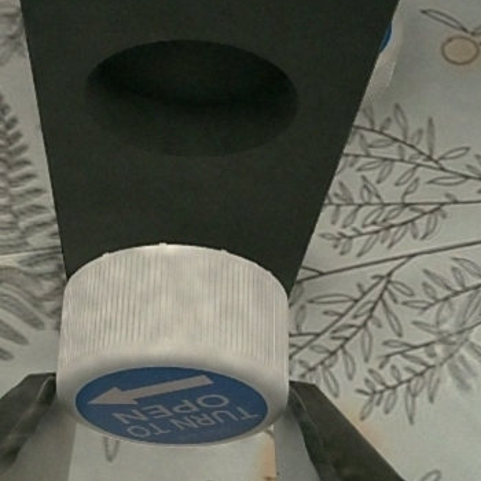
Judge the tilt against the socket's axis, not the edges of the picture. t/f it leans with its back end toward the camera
true
